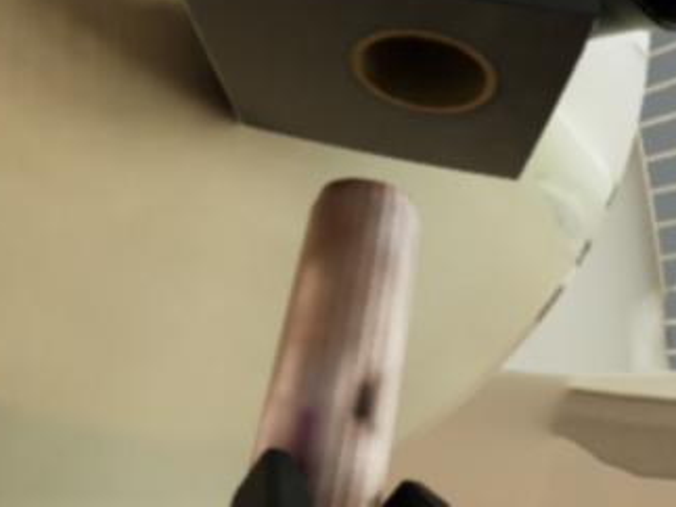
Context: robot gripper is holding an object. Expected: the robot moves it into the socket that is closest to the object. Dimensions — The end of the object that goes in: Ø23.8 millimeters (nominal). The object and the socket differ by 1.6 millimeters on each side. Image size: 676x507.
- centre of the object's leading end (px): [368, 200]
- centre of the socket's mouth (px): [422, 75]
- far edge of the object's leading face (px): [364, 219]
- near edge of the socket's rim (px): [432, 38]
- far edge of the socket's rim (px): [414, 105]
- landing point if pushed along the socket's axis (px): [391, 110]

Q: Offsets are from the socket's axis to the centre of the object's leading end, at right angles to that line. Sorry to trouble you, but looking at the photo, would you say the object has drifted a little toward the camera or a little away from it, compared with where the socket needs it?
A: away

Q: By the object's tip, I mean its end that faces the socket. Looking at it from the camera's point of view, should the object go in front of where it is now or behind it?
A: front

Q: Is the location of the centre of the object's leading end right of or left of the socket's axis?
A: left

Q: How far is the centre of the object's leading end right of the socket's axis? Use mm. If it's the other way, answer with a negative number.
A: -4.9

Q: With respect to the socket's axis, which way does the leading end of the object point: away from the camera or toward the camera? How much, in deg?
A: away, 8°
